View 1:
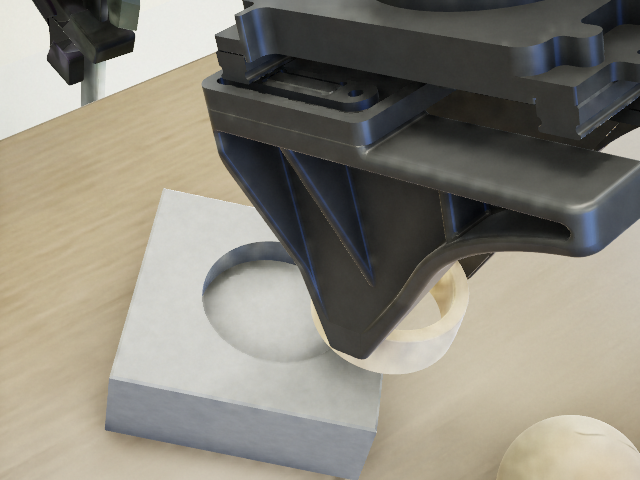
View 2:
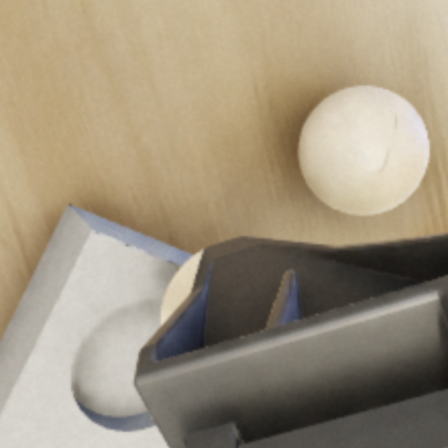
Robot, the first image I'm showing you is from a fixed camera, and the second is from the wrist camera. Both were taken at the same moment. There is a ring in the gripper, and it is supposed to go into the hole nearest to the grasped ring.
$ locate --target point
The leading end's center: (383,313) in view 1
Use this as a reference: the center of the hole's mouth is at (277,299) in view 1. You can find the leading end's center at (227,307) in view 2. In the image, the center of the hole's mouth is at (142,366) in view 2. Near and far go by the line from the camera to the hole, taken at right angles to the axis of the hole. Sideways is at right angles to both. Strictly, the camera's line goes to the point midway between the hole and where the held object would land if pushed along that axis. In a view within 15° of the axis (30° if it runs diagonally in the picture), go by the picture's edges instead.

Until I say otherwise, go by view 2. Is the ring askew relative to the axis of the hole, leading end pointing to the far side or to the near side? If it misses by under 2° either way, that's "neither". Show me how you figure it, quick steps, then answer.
If it were straight, the ring would be seen about 35° from end-on
It's seen about 35° from end-on
Its back end leans 35 - 35 = 0°
Final answer: neither
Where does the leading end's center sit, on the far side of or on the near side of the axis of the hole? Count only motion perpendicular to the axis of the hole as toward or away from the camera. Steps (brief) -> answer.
View 2: leading end at (227,307), hole at (142,366)
View 1: leading end at (383,313), hole at (277,299)
Let g be the gap along the axis, d the offset away from view 2's camera, and s the offset to the right in view 2
s ≈ 29.3 mm
In view 2 it looks 1.3 mm out along the axis: 0.56 g + 0.82 d - 0.09 s = 1.3
In view 1 it looks 3.2 mm out along the axis: 0.62 g - 0.73 d - 0.29 s = 3.2
Solving: g = 13.6 mm, d = -4.5 mm
Final answer: near side
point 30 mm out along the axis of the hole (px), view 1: (294,231)
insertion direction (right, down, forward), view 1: [-0.17, 0.64, 0.75]
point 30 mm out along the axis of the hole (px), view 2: (181,418)
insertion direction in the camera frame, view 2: [-0.44, -0.28, 0.85]
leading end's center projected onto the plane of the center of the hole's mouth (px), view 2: (207,289)
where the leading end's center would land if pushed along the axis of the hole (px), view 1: (372,342)
